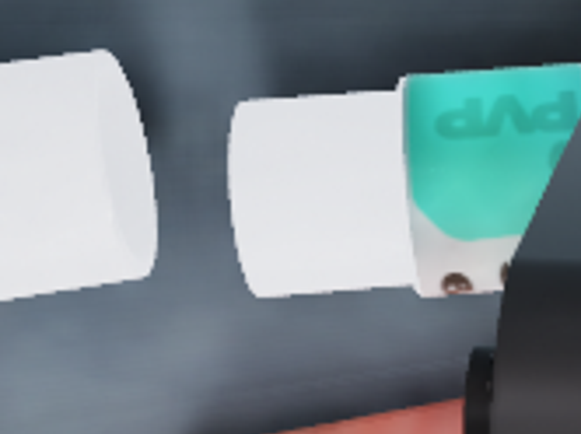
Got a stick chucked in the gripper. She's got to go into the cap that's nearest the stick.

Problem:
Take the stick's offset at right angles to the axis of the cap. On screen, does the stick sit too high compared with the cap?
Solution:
No
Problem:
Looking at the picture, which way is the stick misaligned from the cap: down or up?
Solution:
Down
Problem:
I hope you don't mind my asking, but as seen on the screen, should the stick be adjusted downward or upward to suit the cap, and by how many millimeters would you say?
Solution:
Upward, 5.5 mm
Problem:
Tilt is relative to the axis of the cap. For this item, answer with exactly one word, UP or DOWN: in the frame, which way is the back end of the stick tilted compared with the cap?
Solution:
DOWN
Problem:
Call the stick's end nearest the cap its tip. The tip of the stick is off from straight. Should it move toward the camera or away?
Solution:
toward
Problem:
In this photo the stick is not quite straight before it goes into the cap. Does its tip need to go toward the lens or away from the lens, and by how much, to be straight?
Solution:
Toward the lens, 4°
